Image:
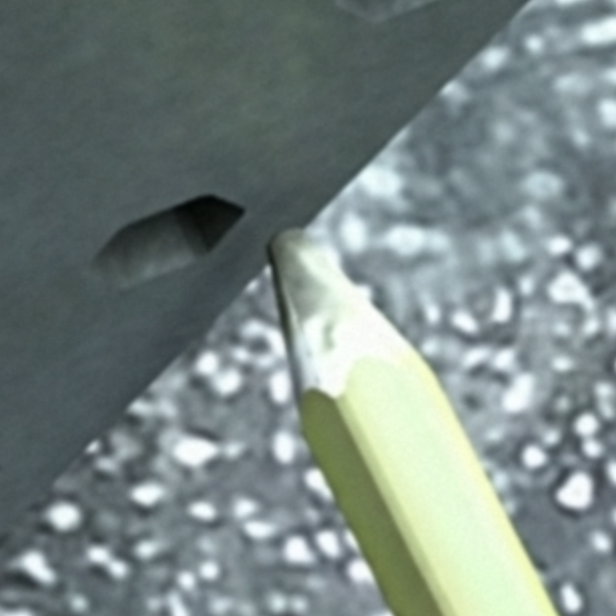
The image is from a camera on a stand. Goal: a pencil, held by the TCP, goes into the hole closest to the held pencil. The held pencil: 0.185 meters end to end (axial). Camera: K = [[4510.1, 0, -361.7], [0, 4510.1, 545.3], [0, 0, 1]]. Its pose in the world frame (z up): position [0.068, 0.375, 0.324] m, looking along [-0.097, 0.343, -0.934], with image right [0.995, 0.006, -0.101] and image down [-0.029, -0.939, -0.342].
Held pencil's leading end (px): (281, 234)
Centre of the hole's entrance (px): (163, 242)
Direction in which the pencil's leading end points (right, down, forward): [-0.37, -0.86, 0.35]
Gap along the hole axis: 2 mm
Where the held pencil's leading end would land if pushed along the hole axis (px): (264, 199)
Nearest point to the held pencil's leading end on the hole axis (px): (180, 277)

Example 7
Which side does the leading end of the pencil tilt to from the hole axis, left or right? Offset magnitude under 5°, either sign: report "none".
none

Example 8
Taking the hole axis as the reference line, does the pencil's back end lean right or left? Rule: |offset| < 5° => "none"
none

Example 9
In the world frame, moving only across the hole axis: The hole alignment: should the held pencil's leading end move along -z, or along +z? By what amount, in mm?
0 mm

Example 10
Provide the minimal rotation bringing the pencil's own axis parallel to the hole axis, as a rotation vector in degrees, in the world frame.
[-1, 0, -1]

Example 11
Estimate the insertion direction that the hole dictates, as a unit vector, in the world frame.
[-0.36, 0.93, 0.00]

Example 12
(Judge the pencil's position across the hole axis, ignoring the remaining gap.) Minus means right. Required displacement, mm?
6 mm

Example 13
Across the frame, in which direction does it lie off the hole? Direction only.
right

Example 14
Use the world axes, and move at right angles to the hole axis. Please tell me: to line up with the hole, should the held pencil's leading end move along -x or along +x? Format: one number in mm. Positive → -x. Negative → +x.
6
